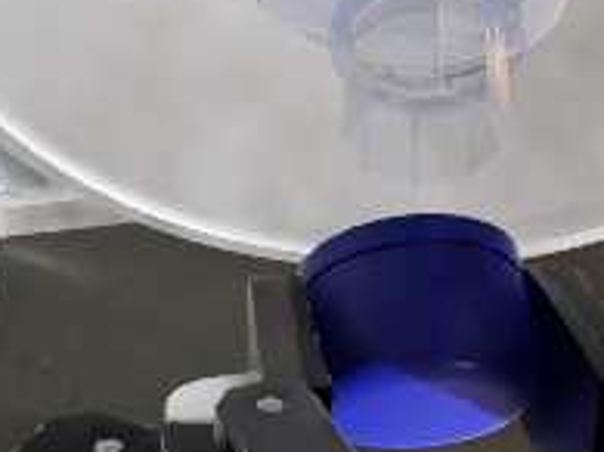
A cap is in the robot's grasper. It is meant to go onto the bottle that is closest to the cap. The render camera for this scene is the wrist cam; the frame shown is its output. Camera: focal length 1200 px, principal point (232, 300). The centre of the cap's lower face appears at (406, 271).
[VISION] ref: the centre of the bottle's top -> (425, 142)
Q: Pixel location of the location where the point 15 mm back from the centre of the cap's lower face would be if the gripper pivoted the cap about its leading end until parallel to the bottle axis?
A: (405, 364)
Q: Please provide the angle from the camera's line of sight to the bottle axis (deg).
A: 52
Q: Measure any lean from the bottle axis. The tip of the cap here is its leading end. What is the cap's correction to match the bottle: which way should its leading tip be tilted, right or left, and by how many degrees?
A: Right, 7 degrees
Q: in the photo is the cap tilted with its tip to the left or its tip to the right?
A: left
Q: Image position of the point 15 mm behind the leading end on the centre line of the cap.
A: (419, 367)
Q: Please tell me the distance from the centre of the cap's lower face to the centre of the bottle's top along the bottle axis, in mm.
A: 26
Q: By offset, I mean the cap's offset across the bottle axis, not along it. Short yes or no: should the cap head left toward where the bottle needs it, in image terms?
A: No
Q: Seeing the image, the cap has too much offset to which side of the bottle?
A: The left
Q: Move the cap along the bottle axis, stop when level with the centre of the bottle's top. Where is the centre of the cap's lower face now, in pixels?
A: (408, 127)
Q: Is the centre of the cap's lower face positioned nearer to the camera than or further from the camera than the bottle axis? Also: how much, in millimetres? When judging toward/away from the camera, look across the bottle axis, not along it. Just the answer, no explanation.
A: 4 mm nearer
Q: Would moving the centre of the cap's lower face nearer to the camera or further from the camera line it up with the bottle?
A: Further
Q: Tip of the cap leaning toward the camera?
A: Yes
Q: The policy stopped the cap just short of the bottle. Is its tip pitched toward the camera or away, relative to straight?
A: Its tip is pitched toward the camera.
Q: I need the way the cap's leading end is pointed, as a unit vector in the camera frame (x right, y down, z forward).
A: [-0.05, -0.89, 0.46]
